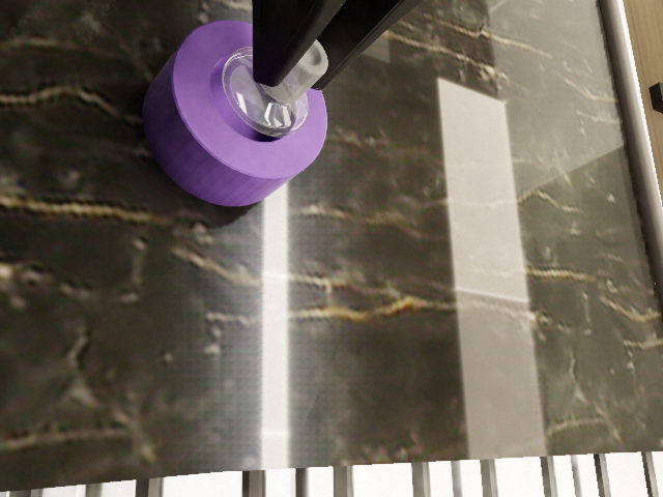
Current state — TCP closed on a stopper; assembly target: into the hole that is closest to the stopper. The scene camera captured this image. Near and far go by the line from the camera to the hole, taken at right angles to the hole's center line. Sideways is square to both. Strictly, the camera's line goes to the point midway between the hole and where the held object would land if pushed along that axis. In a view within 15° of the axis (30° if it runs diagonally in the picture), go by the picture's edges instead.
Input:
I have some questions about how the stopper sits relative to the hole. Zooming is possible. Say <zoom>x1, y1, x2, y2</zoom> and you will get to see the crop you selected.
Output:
<zoom>150, 10, 350, 210</zoom>
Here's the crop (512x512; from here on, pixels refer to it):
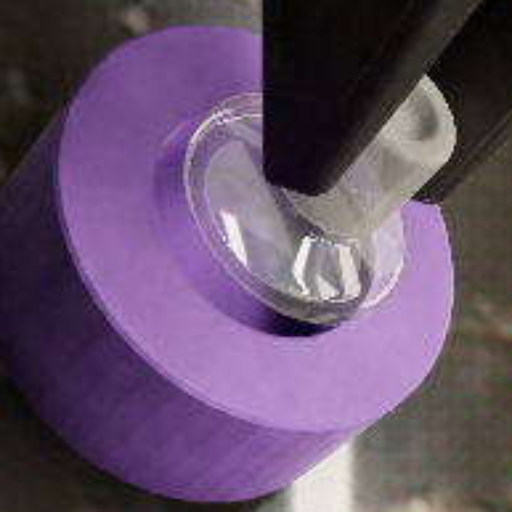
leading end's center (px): (286, 218)
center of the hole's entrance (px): (267, 221)
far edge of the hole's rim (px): (332, 156)
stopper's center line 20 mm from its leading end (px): (362, 146)
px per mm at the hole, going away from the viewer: 5.0
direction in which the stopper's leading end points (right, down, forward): [-0.62, 0.38, 0.69]
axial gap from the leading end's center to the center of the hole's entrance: 4.2 mm
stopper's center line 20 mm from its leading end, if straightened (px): (351, 154)
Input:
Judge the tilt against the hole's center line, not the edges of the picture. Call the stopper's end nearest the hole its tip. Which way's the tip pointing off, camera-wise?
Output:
Toward the camera.
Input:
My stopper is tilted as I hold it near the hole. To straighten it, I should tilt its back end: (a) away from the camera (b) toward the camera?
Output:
b
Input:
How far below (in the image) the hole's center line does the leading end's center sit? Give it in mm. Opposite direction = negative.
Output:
+1.7
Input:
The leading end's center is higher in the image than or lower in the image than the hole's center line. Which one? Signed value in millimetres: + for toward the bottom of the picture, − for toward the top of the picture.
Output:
+1.7
